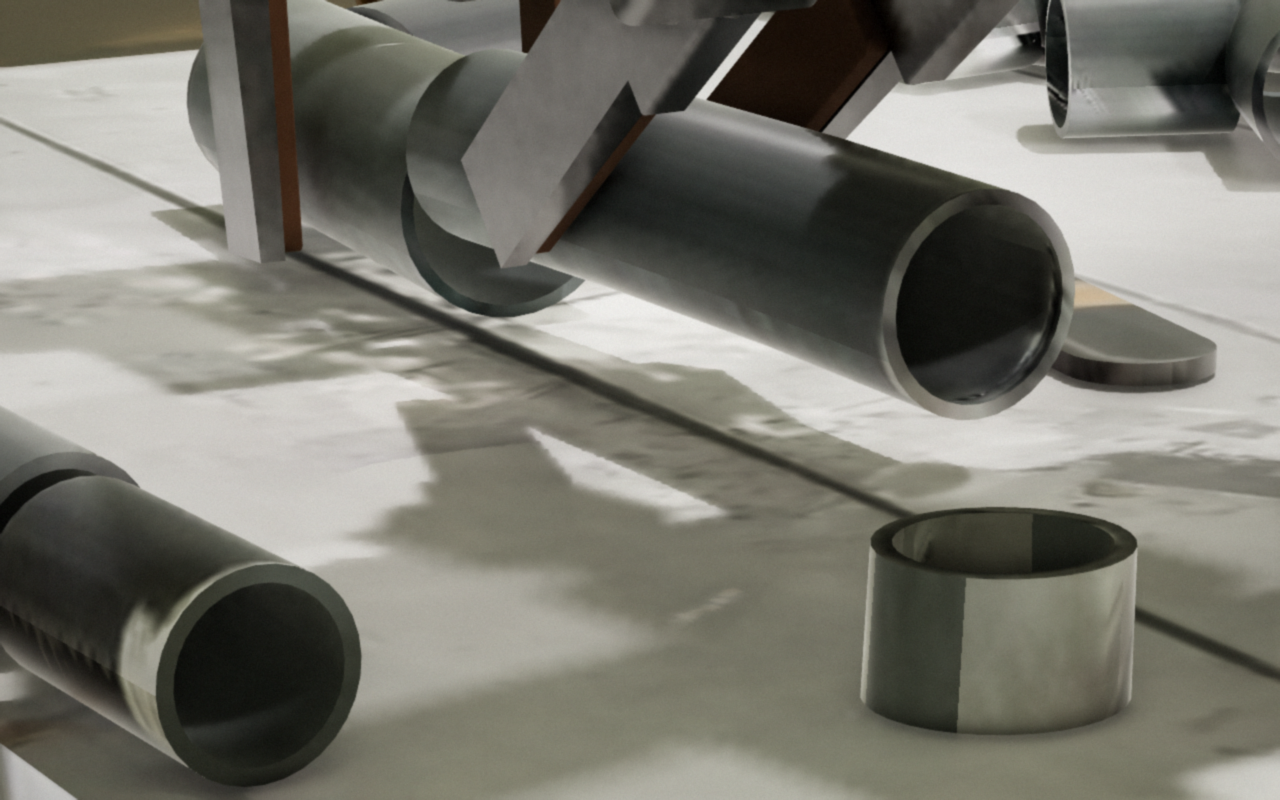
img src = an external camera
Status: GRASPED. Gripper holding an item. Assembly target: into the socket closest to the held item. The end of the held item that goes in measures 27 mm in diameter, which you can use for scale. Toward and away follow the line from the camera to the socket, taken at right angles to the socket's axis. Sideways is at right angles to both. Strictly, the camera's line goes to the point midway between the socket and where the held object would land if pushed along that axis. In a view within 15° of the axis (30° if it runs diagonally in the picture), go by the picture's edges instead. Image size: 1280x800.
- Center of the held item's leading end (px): (492, 145)
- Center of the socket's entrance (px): (511, 201)
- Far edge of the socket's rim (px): (596, 244)
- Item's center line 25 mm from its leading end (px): (582, 175)
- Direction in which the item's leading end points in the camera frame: [-0.51, -0.21, 0.83]
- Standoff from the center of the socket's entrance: 2.8 mm
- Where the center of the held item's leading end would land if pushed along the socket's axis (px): (485, 141)
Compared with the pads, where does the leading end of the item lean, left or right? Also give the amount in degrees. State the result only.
0°
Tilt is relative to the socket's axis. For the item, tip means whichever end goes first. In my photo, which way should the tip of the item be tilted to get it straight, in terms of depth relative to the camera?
Away from the camera
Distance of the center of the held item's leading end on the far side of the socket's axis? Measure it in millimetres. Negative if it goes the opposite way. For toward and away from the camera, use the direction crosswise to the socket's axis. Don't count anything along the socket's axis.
-7.6
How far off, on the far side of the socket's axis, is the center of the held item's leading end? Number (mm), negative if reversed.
-7.6
